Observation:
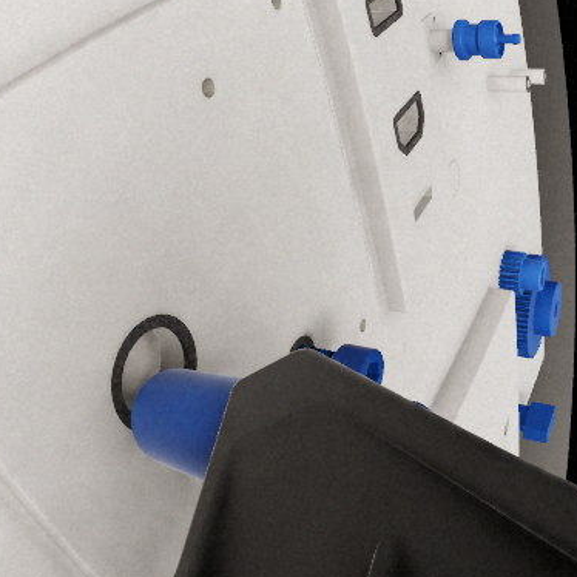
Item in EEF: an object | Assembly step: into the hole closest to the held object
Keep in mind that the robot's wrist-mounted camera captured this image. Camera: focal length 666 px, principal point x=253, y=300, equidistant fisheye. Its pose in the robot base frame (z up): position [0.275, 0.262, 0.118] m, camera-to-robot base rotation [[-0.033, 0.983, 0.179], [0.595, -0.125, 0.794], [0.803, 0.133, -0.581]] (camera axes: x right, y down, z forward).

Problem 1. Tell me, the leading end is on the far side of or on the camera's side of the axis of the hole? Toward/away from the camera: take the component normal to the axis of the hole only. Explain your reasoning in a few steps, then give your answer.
Leading end at x=174, y=416, hole at x=156, y=374
Gap along the axis ≈ 9.7 mm
Pushed straight in, it lands at x=133, y=403
Its miss has a component of 14.1 px towards the camera
Scale that way ≈ 3.85 px/mm
Offset = 14.1 / 3.85 = 3.7 mm
Answer: camera's side
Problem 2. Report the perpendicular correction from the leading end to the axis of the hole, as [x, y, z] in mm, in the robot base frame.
[-3.9, 5.9, 0.0]
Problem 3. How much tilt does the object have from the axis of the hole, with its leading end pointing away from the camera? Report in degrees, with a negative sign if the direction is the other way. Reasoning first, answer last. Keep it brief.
Leading end at x=174, y=416
10 mm back along its center line: x=205, y=425
If it were straight, that would be at x=221, y=431
The difference has a component of 13.1 px towards the camera
At about 3.85 px/mm, that's 13.1 / 3.85 = 3.4 mm
Its rear end leans asin(3.4 / 10) = 20° that way, so its leading end points away from the camera
Answer: 20
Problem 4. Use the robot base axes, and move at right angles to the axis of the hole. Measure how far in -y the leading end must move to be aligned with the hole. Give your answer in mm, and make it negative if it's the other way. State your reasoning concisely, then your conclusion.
Move down in the image ≈ -6.0 mm, along [0.91, -0.42, 0.00]
Move away from the camera ≈ 3.7 mm, along [0.42, 0.91, 0.00]
y: -6.0 × -0.42 + 3.7 × 0.91 = 5.9 mm
Answer: -5.9
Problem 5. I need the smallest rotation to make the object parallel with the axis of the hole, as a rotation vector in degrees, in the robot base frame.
[-17, 10, 0]
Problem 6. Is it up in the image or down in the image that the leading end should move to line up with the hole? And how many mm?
up, 6.0 mm
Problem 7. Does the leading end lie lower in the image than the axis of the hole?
yes
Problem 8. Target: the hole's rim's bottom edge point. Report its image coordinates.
x=142, y=420
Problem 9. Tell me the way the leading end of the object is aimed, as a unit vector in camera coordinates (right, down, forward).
[-0.58, 0.01, 0.81]
